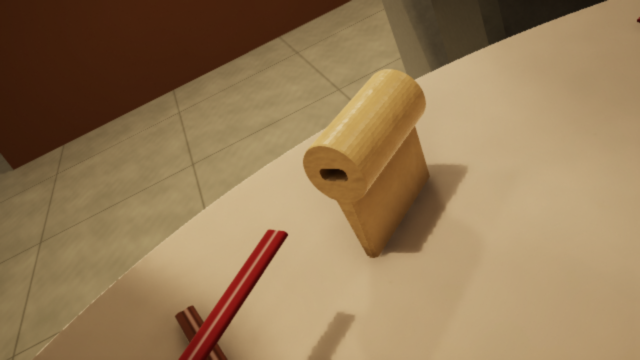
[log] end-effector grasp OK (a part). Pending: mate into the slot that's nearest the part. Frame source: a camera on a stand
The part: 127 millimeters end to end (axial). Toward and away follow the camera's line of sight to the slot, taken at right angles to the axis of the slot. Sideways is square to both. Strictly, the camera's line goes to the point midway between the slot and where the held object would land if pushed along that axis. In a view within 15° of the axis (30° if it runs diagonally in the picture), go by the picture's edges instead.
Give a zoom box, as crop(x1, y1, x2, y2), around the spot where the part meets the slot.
crop(140, 80, 400, 340)
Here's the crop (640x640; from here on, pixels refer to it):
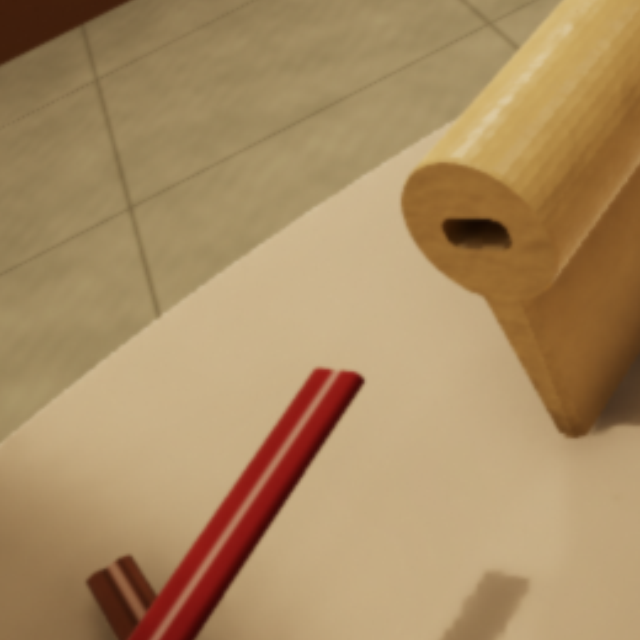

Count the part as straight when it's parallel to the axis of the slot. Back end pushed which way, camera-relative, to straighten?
Toward the camera.

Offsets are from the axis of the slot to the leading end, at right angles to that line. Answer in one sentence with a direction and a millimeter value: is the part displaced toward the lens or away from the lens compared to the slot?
It is displaced 0.9 mm toward the lens.

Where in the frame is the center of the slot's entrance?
[476, 234]

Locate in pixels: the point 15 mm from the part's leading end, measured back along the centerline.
[250, 506]

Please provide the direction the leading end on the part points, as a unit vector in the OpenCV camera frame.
[0.47, -0.70, 0.54]

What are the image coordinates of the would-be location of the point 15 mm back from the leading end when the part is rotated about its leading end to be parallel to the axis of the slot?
[242, 494]

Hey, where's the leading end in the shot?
[339, 375]

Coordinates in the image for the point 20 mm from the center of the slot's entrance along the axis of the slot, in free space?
[370, 366]

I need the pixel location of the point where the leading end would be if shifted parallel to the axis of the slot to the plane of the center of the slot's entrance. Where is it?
[466, 219]
